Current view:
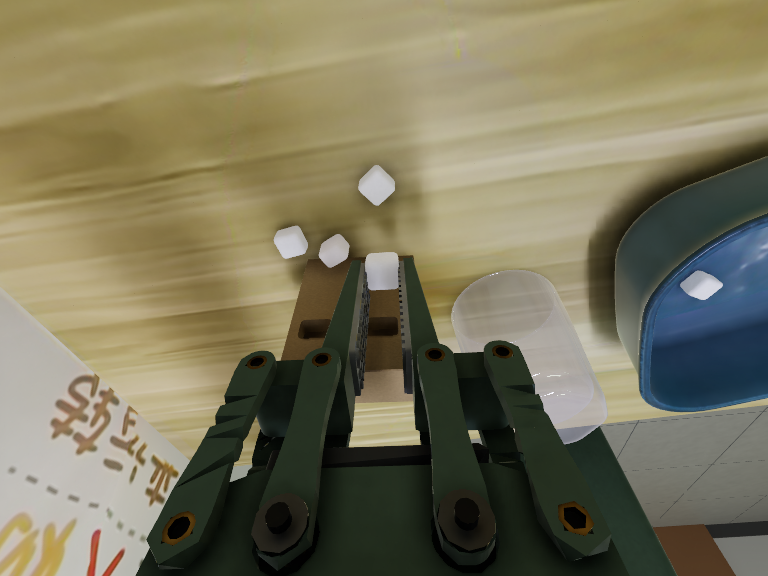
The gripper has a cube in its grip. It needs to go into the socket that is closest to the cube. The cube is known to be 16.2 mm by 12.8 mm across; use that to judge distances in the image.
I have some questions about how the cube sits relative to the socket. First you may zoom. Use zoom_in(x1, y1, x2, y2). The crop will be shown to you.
zoom_in(320, 230, 450, 360)
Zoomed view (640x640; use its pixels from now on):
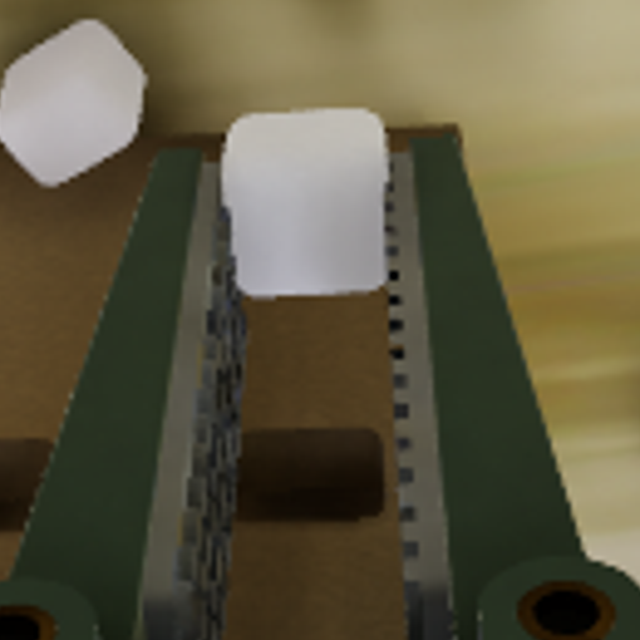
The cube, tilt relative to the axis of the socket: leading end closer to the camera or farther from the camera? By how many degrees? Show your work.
If it were straight, the cube would be seen about 51° from end-on
It's seen about 60° from end-on
Its tail end leans 60 - 51 = 9° farther from the camera, so its leading end points closer to the camera
Final answer: Closer, 9°
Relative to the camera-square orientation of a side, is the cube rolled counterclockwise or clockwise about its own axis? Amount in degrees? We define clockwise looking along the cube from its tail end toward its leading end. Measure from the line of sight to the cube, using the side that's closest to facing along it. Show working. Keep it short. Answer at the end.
Across its leading end, its midline runs from [237, 276] to [389, 268]
Square to the camera, that would run from [237, 278] to [389, 266]
So it's rolled about 3° clockwise
Final answer: Clockwise, 3°
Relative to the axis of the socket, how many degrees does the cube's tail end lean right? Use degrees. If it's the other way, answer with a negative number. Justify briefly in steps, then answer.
Leading end at [313, 272]
10 mm back along its center line: [306, 186]
If it were straight, that would be at [309, 194]
The difference has a component of 2.1 px left
At about 9.98 px/mm, that's 2.1 / 9.98 = 0.2 mm
Its tail end leans asin(0.2 / 10) = 1° that way, so its leading end points right
Final answer: -1
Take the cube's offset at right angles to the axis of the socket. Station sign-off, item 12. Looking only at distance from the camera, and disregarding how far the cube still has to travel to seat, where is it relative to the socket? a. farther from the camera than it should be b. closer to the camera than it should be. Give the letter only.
a
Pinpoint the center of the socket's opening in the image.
[304, 473]
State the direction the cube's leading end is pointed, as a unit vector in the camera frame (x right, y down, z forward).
[0.07, 0.86, 0.50]
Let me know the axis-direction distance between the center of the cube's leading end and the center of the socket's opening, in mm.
22.5 mm
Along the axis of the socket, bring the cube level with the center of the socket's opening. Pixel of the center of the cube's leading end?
[321, 428]
